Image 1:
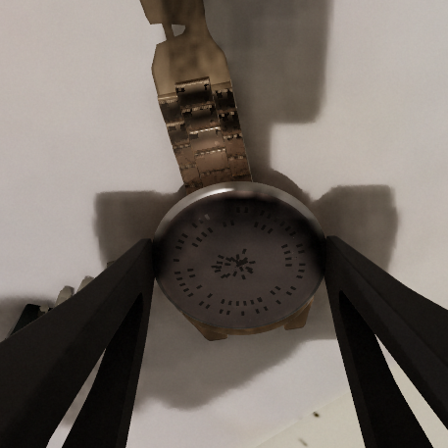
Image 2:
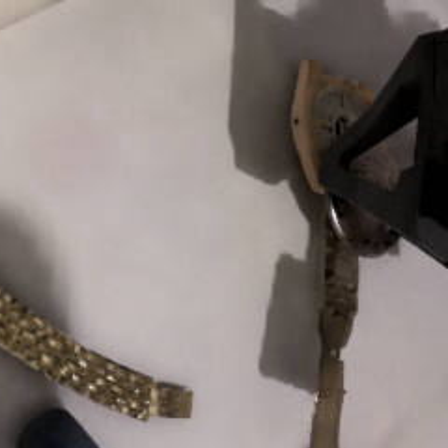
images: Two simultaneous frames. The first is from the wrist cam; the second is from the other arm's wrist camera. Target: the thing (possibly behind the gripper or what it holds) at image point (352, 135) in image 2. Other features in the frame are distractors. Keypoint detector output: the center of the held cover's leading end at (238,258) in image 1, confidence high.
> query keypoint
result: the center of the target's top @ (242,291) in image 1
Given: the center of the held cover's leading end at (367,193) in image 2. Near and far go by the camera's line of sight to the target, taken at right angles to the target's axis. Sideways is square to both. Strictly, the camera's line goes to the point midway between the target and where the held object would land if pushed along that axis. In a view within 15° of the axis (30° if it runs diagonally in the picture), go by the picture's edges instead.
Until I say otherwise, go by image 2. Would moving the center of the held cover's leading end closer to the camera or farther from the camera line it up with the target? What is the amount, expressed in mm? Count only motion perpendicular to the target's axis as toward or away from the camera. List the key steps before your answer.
Image 2: leading end at (367,193), target at (352,135)
Image 1: leading end at (238,258), target at (242,291)
Let g be the gap along the axis, d the offset away from image 2's camera, and s the offset downward in image 2
s ≈ 24.5 mm
In image 2 it looks -2.4 mm out along the axis: 0.75 g + 0.66 d - 0.04 s = -2.4
In image 1 it looks -0.4 mm across the axis (right is positive): -0.87 d - 0.5 s = -0.4
Solving: g = 10.1 mm, d = -13.6 mm
So: 13.6 mm farther

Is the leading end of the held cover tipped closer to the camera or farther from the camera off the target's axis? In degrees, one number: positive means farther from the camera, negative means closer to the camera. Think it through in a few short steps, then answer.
Leading end at (367,193)
10 mm back along its center line: (383,194)
If it were straight, that would be at (383,190)
The difference has a component of 0.8 px closer to the camera
At about 1.44 px/mm, that's 0.8 / 1.44 = 0.6 mm
Its tail end leans asin(0.6 / 10) = 3° that way, so its leading end points farther from the camera
So: 3

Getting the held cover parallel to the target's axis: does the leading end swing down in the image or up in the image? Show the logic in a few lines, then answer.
Leading end at (367,193)
10 mm back along its center line: (383,194)
If it were straight, that would be at (383,190)
The difference has a component of 3.4 px down in the image
At about 2.6 px/mm, that's 3.4 / 2.6 = 1.3 mm
Its tail end leans asin(1.3 / 10) = 7° that way, so its leading end points up in the image
So: down
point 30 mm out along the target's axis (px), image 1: (249,386)
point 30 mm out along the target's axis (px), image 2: (401,121)
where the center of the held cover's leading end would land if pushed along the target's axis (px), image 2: (351,196)
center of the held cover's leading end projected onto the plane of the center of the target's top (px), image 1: (237,233)

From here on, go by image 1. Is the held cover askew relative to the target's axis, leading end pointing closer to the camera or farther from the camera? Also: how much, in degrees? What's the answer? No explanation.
8 deg farther

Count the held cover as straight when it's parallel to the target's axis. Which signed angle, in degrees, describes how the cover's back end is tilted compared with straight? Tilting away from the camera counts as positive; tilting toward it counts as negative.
-8°
